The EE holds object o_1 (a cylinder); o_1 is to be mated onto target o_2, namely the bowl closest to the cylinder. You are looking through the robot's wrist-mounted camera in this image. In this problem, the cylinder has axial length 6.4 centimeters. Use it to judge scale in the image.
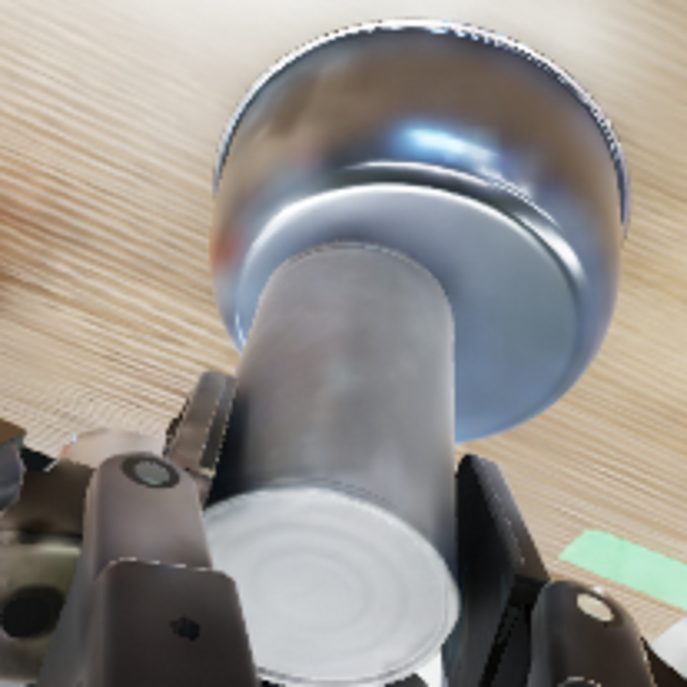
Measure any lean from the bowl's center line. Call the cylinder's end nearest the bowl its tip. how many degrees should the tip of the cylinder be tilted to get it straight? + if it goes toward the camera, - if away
+6°
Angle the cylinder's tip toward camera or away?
toward
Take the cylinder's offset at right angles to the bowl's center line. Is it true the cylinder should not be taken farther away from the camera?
No
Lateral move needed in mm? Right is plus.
10.9 mm
